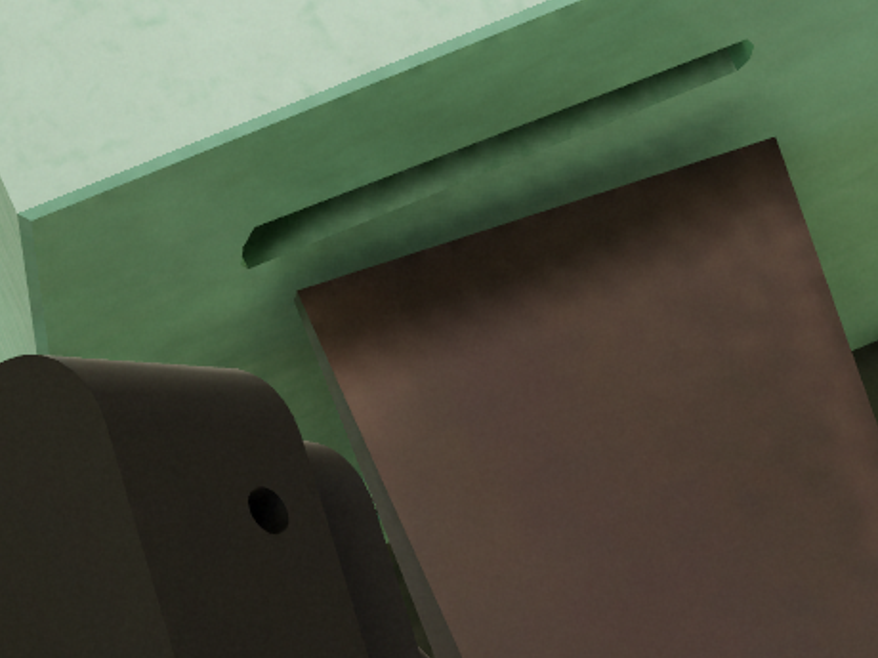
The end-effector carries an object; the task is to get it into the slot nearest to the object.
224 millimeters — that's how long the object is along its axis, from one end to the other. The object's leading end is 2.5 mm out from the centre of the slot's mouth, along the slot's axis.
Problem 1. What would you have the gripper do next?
Tilt the object's back end 4.7° right and 2.7° toward the camera, pivoting on its leading end. Shift the object 6.3 mm toward the camera. Then slide it straight in.
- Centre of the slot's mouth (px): (498, 148)
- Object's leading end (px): (535, 216)
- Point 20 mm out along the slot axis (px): (634, 433)
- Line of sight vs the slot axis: 68.5°
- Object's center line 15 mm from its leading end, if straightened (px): (636, 428)
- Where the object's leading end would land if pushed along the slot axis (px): (518, 181)
